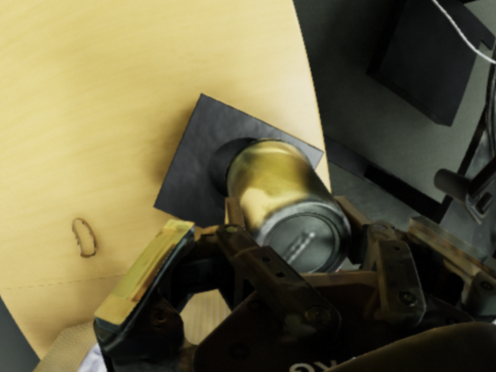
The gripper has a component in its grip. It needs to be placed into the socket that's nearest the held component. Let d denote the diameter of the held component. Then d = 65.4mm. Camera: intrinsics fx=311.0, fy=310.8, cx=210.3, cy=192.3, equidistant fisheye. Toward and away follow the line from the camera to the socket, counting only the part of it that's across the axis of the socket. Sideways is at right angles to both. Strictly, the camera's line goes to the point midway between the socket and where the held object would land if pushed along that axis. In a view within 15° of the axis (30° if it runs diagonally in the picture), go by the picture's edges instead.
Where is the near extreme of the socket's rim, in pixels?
[232, 139]

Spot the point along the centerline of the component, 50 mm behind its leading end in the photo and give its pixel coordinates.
[284, 210]

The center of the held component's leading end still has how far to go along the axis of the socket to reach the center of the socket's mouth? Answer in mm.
Hard to tell at this size: about 11 to 37 mm. A closer look would help.

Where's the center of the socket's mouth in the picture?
[247, 178]

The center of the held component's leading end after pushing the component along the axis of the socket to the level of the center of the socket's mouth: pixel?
[266, 174]

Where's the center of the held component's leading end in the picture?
[270, 182]

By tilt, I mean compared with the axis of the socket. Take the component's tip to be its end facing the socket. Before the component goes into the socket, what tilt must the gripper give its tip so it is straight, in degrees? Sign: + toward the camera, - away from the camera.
-3.4°

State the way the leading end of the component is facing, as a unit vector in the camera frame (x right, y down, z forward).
[0.02, -0.35, 0.94]
